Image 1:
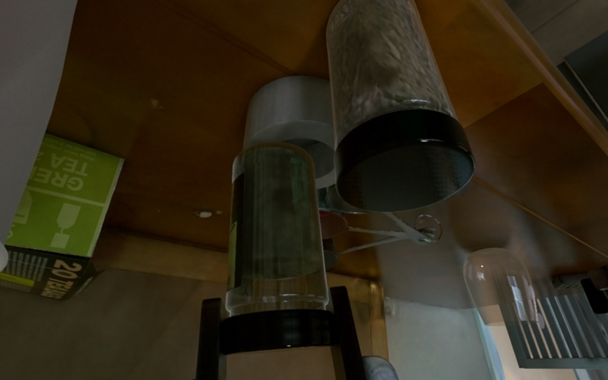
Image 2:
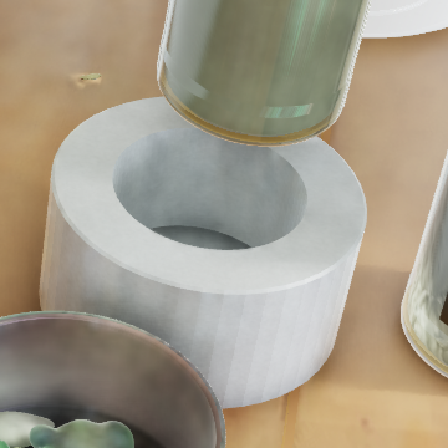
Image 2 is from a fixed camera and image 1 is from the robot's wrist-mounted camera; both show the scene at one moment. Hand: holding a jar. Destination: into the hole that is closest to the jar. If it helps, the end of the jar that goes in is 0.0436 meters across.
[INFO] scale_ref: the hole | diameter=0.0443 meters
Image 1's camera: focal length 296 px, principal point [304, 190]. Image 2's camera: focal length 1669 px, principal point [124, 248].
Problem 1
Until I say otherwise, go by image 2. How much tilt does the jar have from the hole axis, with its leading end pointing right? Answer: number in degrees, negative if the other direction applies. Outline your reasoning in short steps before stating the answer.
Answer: Leading end at [249, 89]
20 mm back along its center line: [265, 18]
If it were straight, that would be at [263, 14]
The difference has a component of 2.0 px right
At about 4.53 px/mm, that's 2.0 / 4.53 = 0.4 mm
Its tail end leans asin(0.4 / 20) = 1° that way, so its leading end points left
Final answer: -1
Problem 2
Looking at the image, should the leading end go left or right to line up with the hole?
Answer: left
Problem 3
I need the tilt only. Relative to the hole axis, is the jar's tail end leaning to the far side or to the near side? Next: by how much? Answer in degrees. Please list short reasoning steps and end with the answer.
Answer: Leading end at [249, 89]
20 mm back along its center line: [265, 18]
If it were straight, that would be at [263, 14]
The difference has a component of 3.0 px to the near side
At about 2.36 px/mm, that's 3.0 / 2.36 = 1.3 mm
Its tail end leans asin(1.3 / 20) = 4° that way, so its leading end points to the far side
Final answer: near side, 4 degrees
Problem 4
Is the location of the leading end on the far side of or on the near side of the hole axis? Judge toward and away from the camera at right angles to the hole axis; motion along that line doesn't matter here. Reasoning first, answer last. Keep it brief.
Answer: Image 2: leading end at [249, 89], hole at [210, 186]
Image 1: leading end at [274, 165], hole at [301, 161]
Let g be the gap along the axis, d the offset away from image 2's camera, and s the offset to the right in image 2
s ≈ 4.7 mm
In image 2 it looks 23.5 mm out along the axis: 0.8 g + 0.6 d = 23.5
In image 1 it looks 1.8 mm out along the axis: 0.81 g - 0.33 d - 0.48 s = 1.8
Solving: g = 13.6 mm, d = 21.1 mm
Final answer: far side
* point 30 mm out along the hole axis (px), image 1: [301, 204]
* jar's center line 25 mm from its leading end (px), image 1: [275, 205]
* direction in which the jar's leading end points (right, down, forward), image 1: [-0.07, -0.87, 0.49]
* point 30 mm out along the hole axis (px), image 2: [230, 75]
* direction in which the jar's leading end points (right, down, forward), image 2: [-0.12, 0.72, 0.69]
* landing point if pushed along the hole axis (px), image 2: [240, 136]
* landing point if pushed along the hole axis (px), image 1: [275, 145]
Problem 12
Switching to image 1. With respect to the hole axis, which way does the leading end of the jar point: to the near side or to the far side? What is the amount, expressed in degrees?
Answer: near side, 1 degree
